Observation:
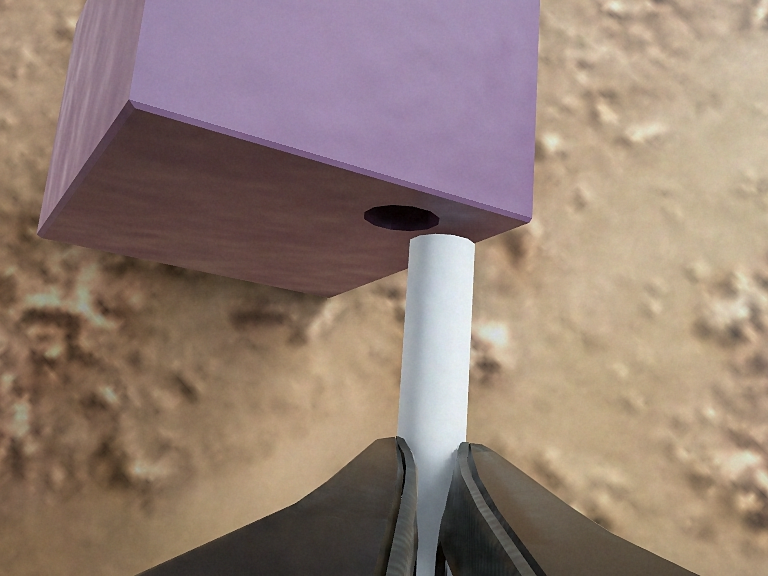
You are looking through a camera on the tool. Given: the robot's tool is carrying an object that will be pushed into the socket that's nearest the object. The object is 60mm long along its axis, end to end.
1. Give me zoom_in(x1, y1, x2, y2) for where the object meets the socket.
zoom_in(290, 170, 680, 560)
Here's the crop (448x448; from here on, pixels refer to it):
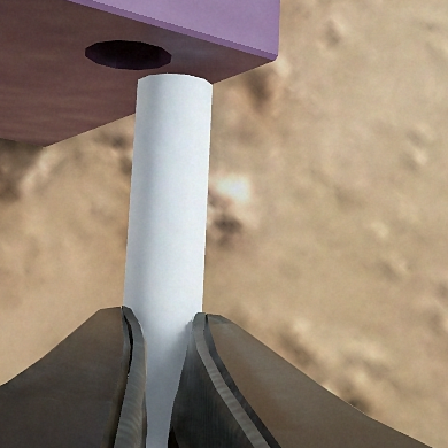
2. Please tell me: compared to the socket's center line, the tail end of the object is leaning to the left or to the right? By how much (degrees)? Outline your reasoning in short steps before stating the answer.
Leading end at (174, 85)
30 mm back along its center line: (158, 379)
If it were straight, that would be at (155, 379)
The difference has a component of 2.1 px to the right
At about 10.3 px/mm, that's 2.1 / 10.3 = 0.2 mm
Its tail end leans asin(0.2 / 30) = 0° that way
Final answer: 0 degrees
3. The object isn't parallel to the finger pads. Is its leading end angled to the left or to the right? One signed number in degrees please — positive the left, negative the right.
0
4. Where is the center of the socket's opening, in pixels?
(128, 55)
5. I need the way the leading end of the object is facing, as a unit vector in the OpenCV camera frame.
[0.07, -0.97, 0.25]
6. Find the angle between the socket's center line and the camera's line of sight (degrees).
71 degrees
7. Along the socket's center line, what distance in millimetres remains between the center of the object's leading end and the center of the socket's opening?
2.8 mm
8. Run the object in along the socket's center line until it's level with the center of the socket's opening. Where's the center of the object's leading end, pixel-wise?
(176, 60)
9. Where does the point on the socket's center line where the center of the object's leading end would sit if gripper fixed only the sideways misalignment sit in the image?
(126, 81)
